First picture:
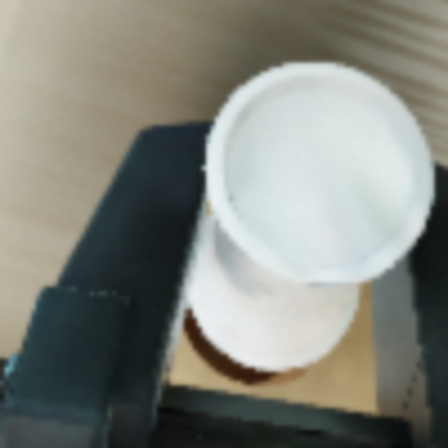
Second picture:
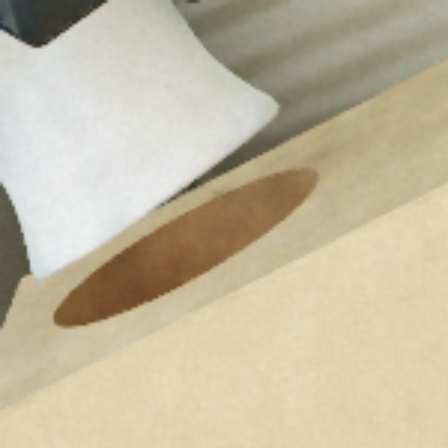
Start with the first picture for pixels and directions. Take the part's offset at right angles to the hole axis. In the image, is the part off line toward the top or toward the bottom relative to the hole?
Toward the top
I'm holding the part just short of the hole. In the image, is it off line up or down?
up
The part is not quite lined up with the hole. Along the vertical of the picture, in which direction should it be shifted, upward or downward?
Downward
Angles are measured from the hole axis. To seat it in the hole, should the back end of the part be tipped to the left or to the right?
right
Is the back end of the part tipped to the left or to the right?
left
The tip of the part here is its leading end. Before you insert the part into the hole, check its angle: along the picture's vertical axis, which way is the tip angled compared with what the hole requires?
Down
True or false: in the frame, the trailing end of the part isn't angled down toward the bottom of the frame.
True
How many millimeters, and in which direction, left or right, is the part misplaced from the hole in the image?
1 mm, right
